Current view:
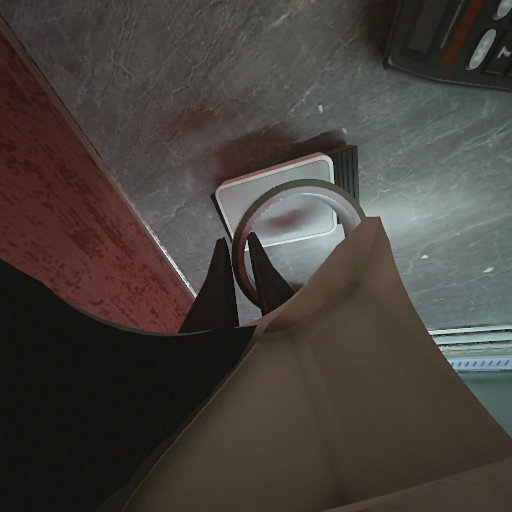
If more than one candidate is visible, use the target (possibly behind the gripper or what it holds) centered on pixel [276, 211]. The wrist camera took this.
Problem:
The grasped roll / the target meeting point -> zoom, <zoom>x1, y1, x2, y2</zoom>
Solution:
<zoom>190, 120, 430, 360</zoom>
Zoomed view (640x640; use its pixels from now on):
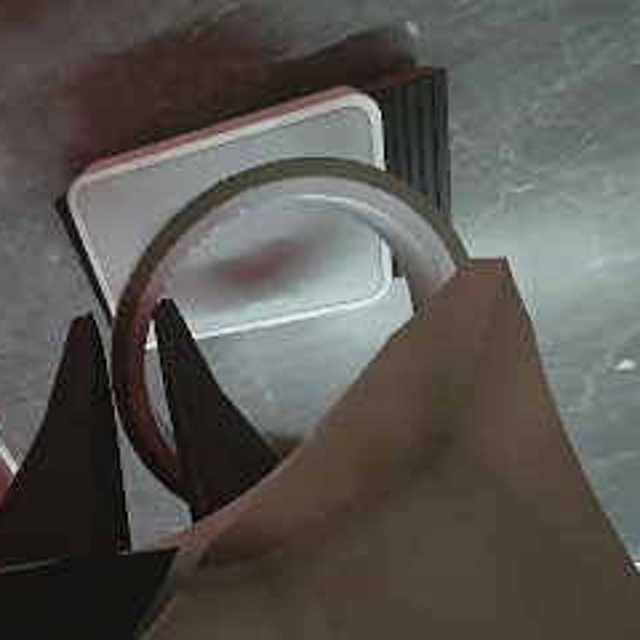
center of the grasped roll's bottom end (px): (280, 346)
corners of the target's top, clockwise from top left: (56, 181), (381, 81), (395, 302), (126, 354)
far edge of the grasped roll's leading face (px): (293, 492)
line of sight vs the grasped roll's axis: 24°
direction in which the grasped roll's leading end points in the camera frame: [-0.12, -0.28, 0.95]

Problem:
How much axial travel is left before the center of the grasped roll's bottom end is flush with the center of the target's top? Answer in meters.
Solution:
Can't tell exactly from this far: probably 0.0380 to 0.0560 m. A closer look would help.
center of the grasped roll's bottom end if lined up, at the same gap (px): (225, 306)
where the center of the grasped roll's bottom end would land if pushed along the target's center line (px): (272, 275)
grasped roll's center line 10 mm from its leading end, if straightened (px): (283, 367)

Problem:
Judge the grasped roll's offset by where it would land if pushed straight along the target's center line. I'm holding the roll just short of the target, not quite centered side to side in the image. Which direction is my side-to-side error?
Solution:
Rightward.

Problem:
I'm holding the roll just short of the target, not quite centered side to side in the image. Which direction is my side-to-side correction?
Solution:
Leftward.

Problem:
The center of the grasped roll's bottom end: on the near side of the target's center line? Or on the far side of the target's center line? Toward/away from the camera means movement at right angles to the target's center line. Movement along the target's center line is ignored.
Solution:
far side

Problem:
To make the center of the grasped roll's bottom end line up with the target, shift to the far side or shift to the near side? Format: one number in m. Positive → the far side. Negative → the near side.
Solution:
-0.0126

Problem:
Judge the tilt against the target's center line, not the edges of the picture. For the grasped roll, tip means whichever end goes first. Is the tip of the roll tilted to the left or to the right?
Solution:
The tip is tilted to the left.

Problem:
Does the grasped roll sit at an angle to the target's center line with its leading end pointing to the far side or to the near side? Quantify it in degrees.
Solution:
16° to the far side
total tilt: 22°
